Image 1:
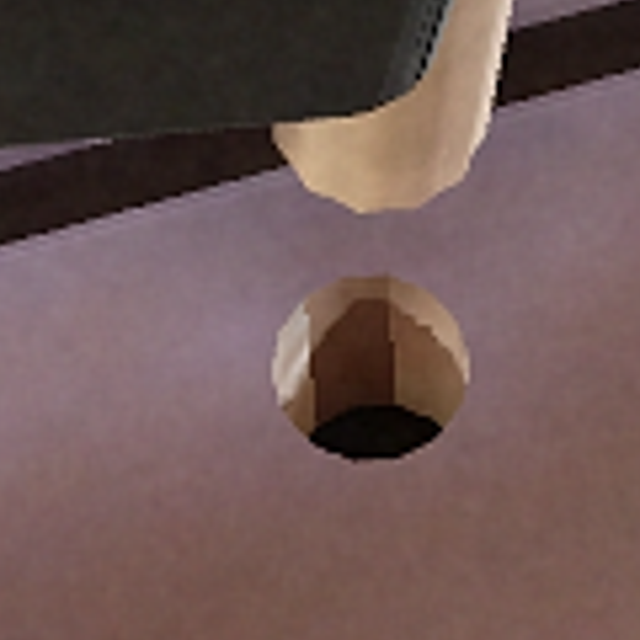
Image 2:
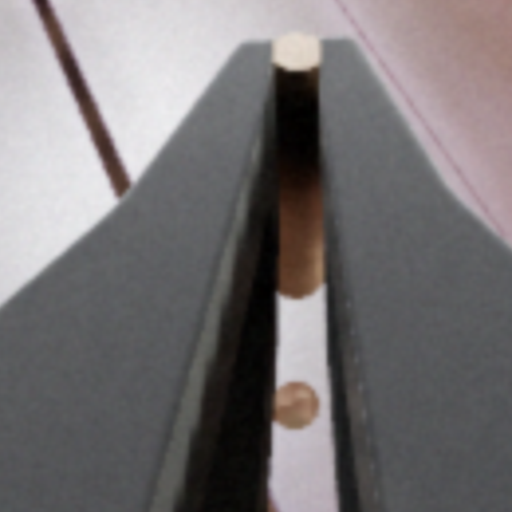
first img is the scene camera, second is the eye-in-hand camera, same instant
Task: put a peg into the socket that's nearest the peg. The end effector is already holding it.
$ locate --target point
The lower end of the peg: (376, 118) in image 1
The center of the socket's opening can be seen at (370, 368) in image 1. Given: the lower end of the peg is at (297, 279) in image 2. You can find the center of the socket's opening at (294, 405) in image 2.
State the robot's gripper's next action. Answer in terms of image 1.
Tilt the peg's top 4 deg left, pivoting on its leading end. Shift the peg 0.6 mm left. Then push it straight in.

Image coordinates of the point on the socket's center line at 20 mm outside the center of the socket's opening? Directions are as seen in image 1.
(356, 143)

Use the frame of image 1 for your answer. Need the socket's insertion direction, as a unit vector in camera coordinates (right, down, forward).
[-0.01, 0.22, 0.97]

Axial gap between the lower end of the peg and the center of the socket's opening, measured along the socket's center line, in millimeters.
21.9 mm

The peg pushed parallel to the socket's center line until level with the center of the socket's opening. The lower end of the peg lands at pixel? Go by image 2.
(293, 400)

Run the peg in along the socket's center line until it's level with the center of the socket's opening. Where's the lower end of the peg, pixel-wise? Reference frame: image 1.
(391, 366)
